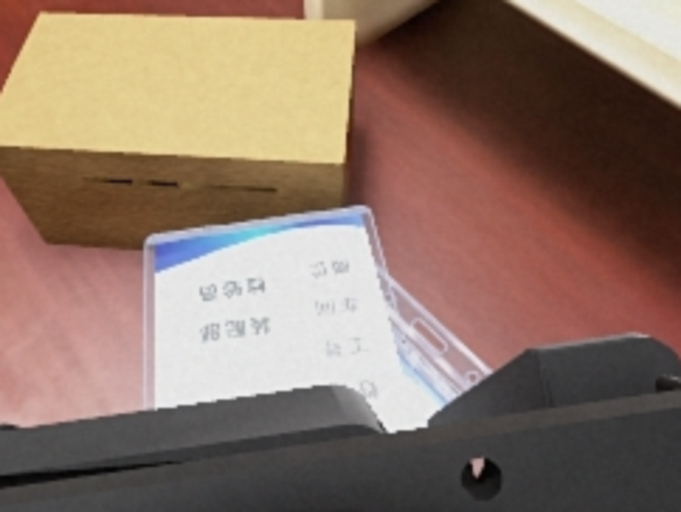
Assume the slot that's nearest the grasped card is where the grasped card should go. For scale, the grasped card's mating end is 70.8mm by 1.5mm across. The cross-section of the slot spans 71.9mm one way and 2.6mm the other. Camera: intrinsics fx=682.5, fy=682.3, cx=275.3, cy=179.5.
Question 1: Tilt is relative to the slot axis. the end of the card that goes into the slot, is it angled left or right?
left
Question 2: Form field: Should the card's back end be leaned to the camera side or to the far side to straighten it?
The back end should be leaned 8° to the far side.
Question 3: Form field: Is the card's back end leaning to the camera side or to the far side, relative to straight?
The back end leans 8° to the camera side.
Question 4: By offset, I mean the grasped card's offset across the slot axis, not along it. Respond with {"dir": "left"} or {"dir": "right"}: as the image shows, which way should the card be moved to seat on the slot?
{"dir": "left"}
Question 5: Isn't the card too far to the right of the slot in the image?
Yes
